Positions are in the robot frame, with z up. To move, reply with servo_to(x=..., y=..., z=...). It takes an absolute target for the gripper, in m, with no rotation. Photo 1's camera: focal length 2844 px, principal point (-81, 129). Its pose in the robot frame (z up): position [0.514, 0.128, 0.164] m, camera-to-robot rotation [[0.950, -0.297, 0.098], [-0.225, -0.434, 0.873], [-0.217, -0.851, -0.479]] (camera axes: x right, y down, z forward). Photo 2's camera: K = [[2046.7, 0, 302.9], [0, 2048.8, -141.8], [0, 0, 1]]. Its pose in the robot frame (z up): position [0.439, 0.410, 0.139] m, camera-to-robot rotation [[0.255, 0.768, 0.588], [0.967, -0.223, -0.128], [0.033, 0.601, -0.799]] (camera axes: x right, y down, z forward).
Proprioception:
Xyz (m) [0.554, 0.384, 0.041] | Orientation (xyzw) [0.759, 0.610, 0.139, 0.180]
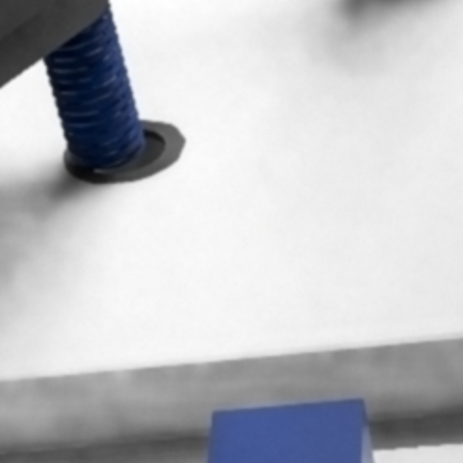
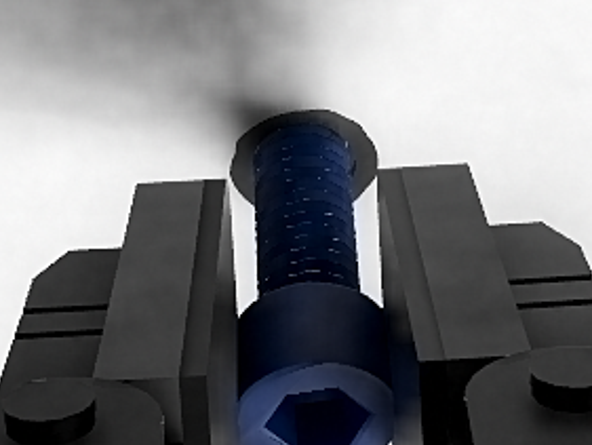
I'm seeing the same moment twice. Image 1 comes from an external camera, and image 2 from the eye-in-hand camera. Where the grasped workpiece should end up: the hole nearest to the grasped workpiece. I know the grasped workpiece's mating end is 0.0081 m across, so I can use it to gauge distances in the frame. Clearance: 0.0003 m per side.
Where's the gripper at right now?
[0.554, 0.384, 0.041]

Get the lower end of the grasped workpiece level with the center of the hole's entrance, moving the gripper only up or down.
servo_to(x=0.554, y=0.384, z=0.041)

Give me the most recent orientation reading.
[0.759, 0.610, 0.139, 0.180]

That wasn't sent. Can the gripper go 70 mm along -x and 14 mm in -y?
servo_to(x=0.484, y=0.370, z=0.041)
